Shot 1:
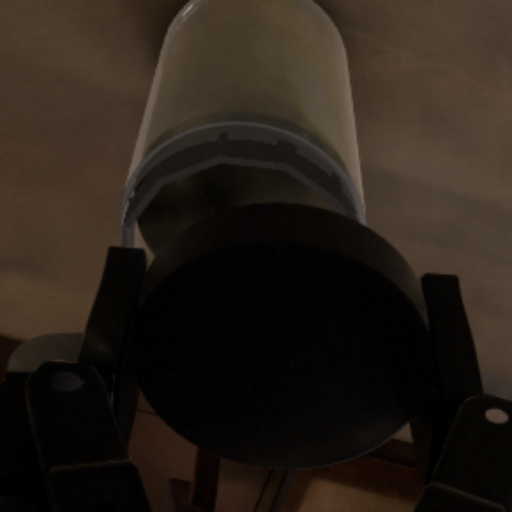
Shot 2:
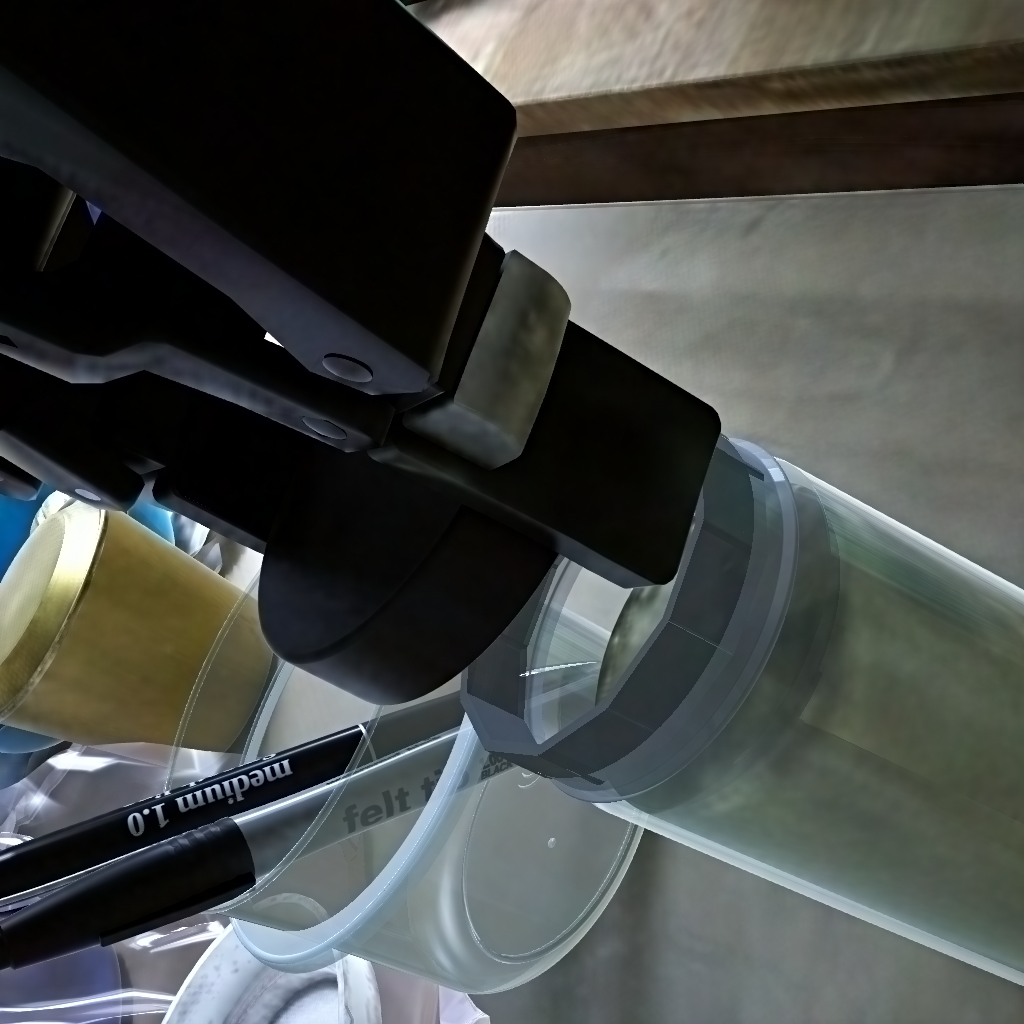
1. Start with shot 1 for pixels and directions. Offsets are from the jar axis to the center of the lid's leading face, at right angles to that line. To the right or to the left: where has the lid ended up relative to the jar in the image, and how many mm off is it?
To the right, 8.6 mm
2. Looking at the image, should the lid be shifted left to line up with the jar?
Yes
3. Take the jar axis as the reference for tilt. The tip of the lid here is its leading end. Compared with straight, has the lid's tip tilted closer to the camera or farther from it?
Closer to the camera.
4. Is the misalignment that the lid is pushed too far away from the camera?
Yes
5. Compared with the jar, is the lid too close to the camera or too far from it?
Too far
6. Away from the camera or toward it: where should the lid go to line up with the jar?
Toward it
